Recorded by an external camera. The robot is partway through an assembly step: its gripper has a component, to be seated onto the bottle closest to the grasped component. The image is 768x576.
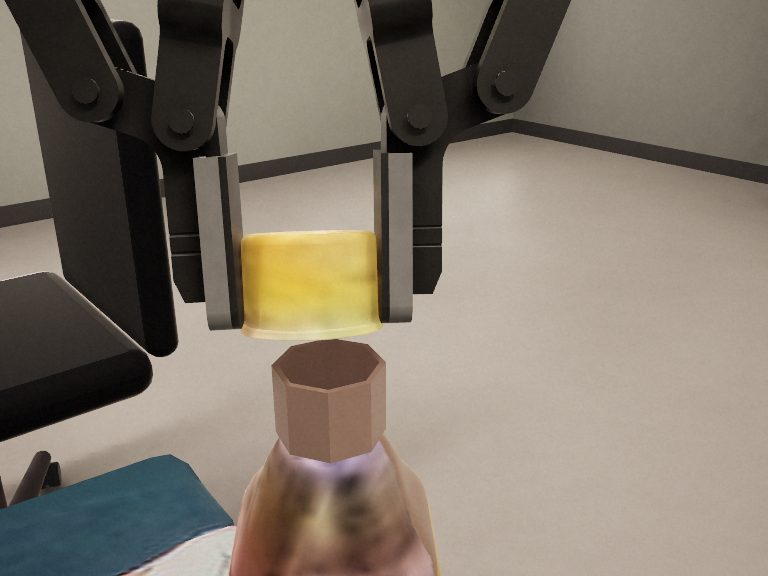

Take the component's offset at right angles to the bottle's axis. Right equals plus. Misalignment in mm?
-4 mm
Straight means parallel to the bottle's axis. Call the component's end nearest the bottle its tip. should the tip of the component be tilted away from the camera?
yes
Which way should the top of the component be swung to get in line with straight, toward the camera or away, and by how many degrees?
Toward the camera, 17.1°
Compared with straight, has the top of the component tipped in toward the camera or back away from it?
It has tipped 17.1 degrees back away from the camera.
